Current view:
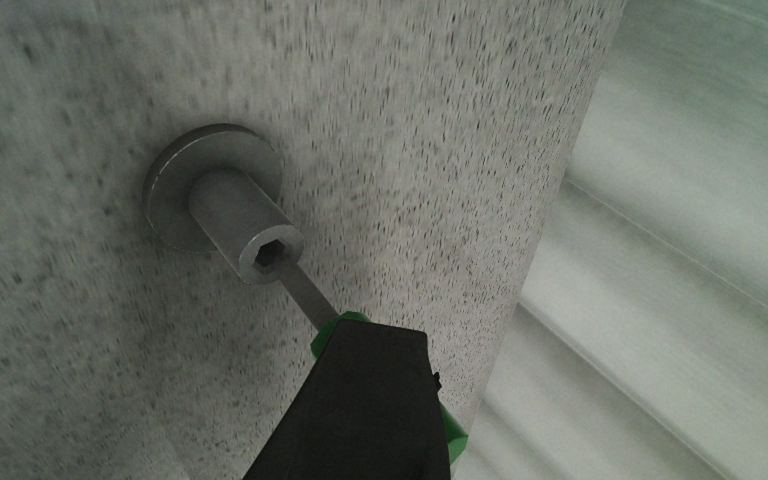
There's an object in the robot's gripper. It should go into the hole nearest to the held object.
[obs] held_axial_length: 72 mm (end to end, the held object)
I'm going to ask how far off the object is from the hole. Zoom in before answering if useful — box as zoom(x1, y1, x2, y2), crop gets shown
zoom(220, 180, 370, 330)
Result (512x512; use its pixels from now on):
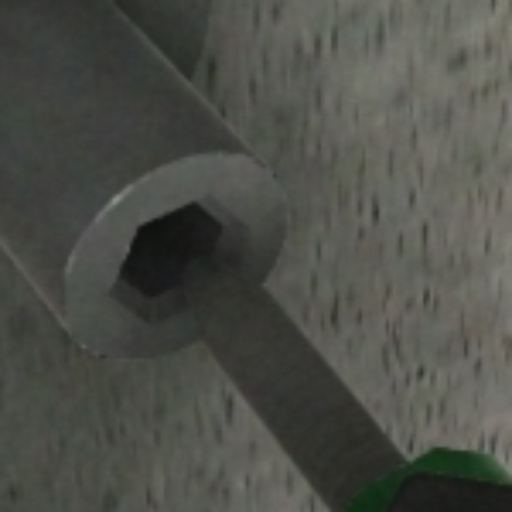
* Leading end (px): [197, 268]
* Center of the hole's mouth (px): [180, 261]
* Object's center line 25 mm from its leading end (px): [353, 466]
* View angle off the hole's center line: 50 degrees
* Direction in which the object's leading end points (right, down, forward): [-0.59, -0.59, 0.55]
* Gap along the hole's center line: 3.2 mm
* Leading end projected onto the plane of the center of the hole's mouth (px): [178, 246]
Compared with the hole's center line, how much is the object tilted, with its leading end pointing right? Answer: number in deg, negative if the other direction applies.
2
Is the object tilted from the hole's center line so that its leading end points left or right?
Right
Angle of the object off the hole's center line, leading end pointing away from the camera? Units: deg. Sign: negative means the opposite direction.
0
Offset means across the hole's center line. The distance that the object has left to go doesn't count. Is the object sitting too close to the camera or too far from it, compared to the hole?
Too close
